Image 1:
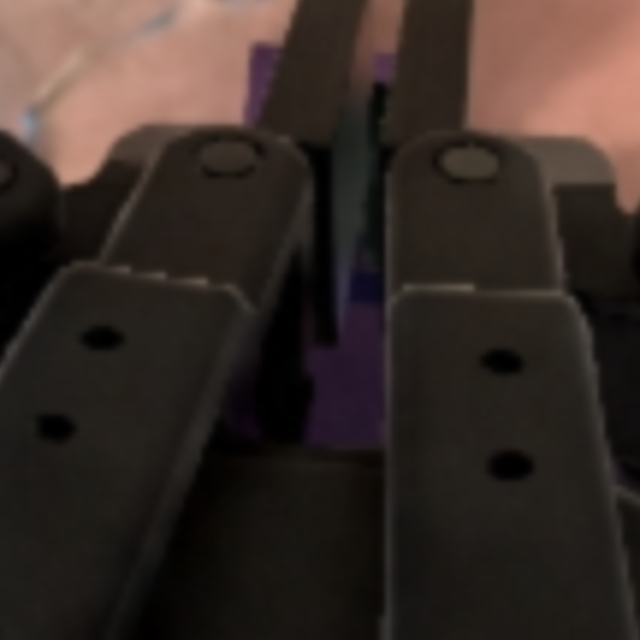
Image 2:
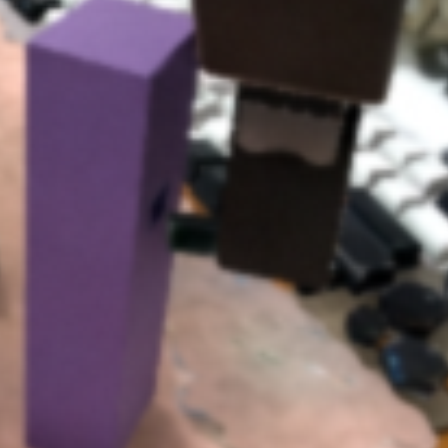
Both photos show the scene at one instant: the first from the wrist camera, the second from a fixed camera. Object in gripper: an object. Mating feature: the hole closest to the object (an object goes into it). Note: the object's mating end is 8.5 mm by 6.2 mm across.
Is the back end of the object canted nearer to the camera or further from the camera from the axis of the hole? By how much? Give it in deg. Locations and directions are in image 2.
nearer, 2 degrees

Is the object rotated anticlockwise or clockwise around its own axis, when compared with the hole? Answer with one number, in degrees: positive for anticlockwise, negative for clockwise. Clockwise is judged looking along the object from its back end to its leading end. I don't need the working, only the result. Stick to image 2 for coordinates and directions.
-10

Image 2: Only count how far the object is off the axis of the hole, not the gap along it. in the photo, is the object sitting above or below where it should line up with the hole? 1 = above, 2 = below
2

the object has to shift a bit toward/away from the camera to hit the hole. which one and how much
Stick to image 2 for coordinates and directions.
toward, 2.6 mm
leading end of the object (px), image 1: [387, 255]
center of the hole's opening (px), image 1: [388, 288]
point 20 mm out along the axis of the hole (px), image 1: [403, 123]
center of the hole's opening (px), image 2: [159, 206]
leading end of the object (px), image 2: [164, 227]
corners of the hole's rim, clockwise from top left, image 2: [169, 178], [165, 210], [149, 234], [152, 202]
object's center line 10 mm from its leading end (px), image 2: [213, 236]
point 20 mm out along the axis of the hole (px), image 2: [256, 235]
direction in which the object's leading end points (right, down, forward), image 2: [-0.98, -0.17, 0.12]
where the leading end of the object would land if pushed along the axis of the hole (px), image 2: [157, 225]
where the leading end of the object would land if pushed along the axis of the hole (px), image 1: [386, 267]

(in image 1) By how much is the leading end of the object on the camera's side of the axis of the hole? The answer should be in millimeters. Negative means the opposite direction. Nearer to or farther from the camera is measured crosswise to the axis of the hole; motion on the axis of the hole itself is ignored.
-4.6

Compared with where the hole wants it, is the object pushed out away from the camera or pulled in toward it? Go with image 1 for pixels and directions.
Pushed out
